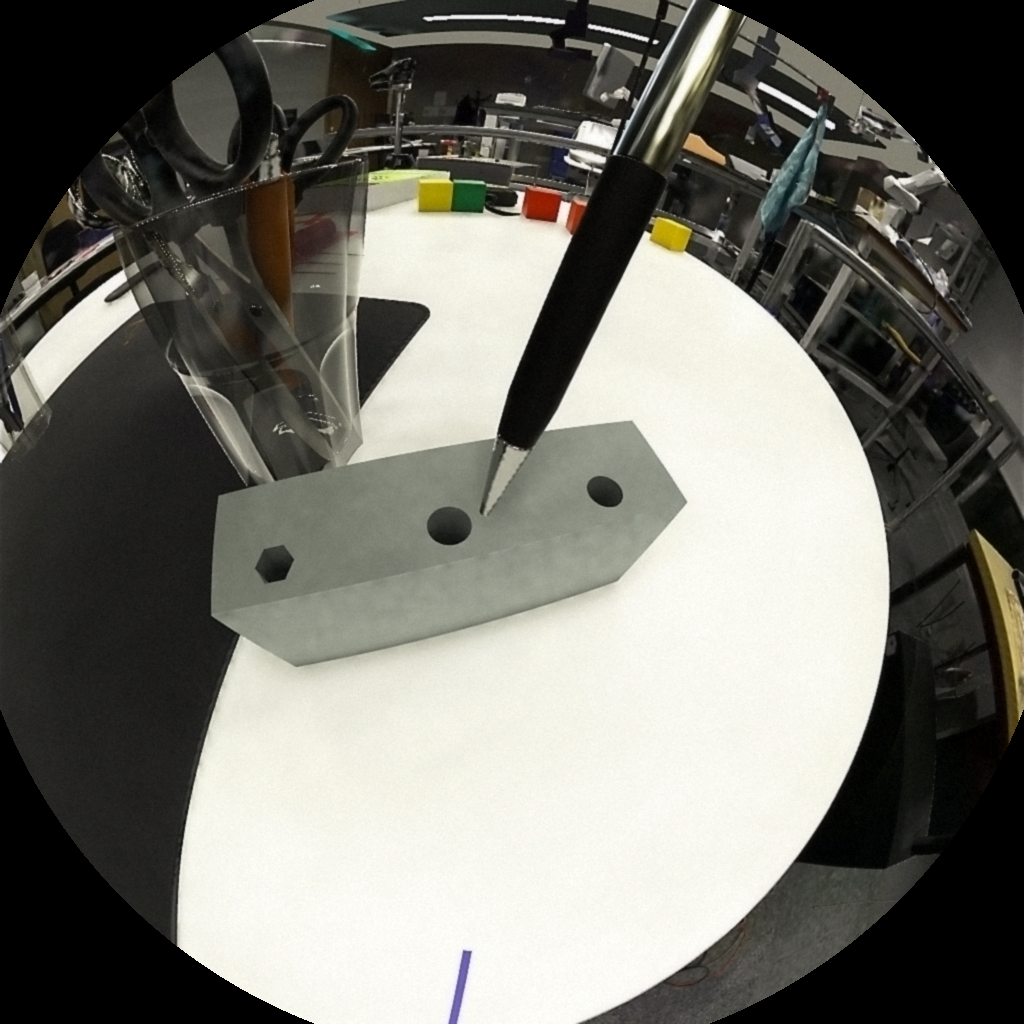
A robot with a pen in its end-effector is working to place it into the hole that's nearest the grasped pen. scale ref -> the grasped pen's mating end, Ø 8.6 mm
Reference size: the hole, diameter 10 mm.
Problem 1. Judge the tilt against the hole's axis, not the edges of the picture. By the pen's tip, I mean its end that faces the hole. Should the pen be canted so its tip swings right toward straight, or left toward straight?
Right
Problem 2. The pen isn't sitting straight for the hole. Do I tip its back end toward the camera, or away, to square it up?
Toward
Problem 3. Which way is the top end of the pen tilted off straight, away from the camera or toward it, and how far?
Away from the camera, 11 degrees
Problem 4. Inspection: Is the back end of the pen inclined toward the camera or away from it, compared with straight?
The back end is inclined 11° away from the camera.
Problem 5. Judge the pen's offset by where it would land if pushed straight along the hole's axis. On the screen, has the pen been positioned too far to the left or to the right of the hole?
It has been positioned too far to the right.
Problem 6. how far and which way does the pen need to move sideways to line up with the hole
7 mm left
